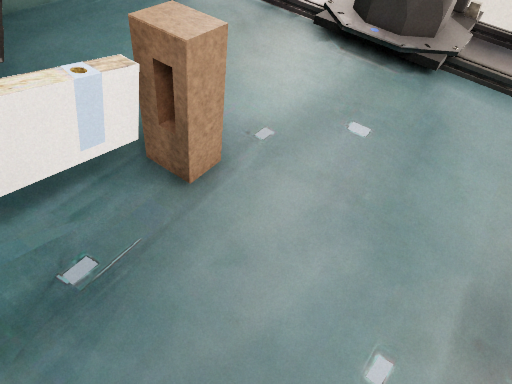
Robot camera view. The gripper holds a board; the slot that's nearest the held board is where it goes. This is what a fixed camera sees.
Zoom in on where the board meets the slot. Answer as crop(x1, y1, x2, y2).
crop(0, 0, 260, 260)
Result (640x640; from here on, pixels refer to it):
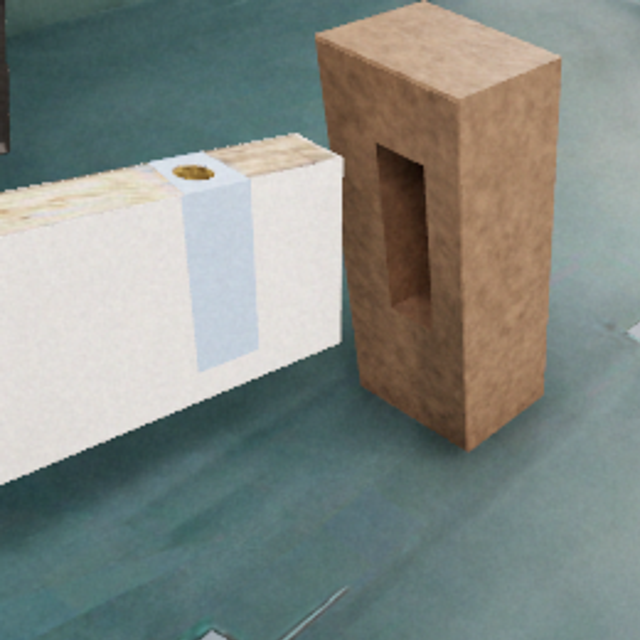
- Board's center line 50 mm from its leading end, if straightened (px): (145,328)
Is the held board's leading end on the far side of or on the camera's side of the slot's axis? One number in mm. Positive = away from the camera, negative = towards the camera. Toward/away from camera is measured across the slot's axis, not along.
-1.4
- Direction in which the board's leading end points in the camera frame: [0.55, -0.43, 0.72]
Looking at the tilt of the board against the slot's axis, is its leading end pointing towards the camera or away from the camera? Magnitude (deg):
Away, 6°
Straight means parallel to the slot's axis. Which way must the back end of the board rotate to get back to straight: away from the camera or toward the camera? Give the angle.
Away from the camera, 6°
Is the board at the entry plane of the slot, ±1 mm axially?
No
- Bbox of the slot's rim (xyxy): [375, 142, 433, 332]
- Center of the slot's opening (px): (406,243)
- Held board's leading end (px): (319,243)
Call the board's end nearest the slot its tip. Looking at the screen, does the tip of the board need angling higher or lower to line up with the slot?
Higher
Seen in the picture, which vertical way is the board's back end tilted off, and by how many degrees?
Up, 7°
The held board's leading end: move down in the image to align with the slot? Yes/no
Yes
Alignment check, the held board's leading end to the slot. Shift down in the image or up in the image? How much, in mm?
Down, 9.8 mm
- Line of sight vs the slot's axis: 55°
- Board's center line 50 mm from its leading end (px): (139,299)
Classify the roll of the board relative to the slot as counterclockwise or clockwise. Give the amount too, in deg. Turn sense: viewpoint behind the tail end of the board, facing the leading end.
Clockwise, 1°
